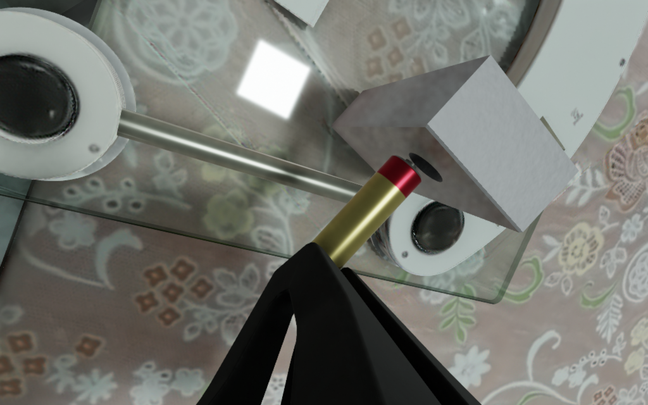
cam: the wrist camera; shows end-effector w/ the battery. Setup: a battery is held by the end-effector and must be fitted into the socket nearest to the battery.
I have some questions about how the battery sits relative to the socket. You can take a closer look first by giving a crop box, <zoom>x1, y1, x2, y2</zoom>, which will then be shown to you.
<zoom>240, 90, 460, 310</zoom>
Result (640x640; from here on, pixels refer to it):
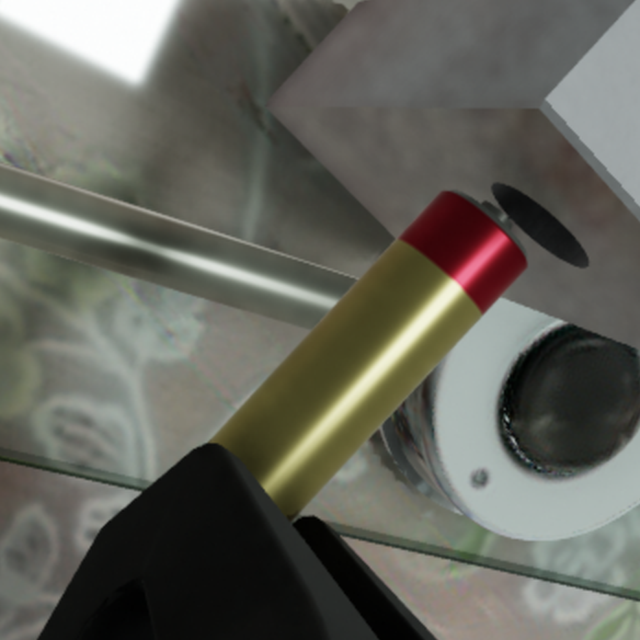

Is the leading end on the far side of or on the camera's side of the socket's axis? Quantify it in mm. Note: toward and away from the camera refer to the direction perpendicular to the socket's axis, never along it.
Camera's side, 4.6 mm

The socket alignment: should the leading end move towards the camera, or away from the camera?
Away

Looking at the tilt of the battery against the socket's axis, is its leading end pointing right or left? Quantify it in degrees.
0°
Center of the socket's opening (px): (539, 225)
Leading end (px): (497, 214)
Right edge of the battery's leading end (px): (538, 249)
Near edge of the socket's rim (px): (551, 214)
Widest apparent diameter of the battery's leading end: 106 px
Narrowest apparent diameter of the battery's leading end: 23 px
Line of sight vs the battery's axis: 78°
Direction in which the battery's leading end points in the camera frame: [0.68, -0.73, -0.01]
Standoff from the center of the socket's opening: 2.8 mm
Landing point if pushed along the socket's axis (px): (519, 190)
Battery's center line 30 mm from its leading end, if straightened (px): (270, 462)
